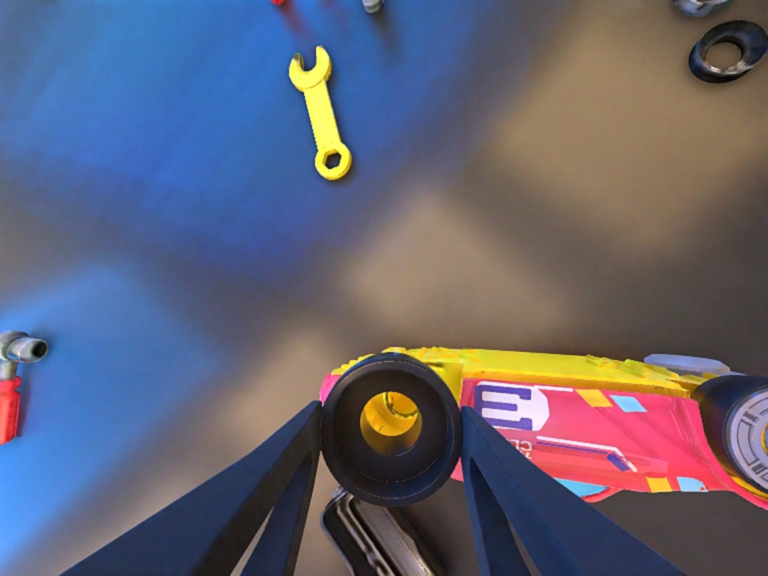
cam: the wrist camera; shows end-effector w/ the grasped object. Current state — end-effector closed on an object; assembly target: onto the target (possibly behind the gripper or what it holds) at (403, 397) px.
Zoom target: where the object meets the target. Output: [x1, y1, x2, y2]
[290, 290, 500, 500]
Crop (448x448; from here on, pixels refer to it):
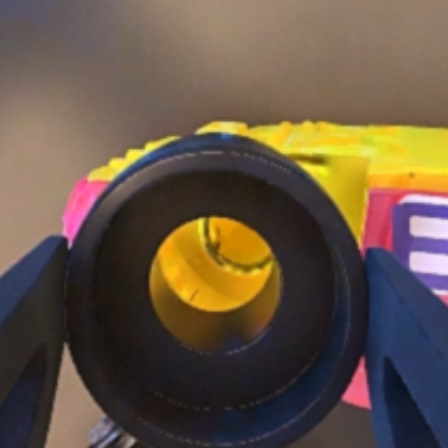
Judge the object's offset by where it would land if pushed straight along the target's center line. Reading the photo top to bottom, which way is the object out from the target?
Toward the top
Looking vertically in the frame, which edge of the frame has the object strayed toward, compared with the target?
The top edge
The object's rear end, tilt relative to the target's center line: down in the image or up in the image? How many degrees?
down, 1°
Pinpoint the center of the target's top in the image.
[241, 229]
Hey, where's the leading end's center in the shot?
[215, 251]
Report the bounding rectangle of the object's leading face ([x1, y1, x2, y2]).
[97, 131, 335, 374]
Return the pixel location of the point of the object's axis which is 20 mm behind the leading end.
[214, 296]
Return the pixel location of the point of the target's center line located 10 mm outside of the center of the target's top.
[232, 243]
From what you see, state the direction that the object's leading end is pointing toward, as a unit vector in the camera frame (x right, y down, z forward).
[0.03, 0.06, 1.00]
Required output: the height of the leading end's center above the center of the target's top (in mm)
26 mm
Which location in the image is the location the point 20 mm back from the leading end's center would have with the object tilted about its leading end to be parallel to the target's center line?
[186, 292]
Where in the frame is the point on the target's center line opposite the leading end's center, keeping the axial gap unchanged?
[214, 269]
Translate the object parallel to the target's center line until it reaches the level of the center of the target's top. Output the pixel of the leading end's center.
[242, 214]
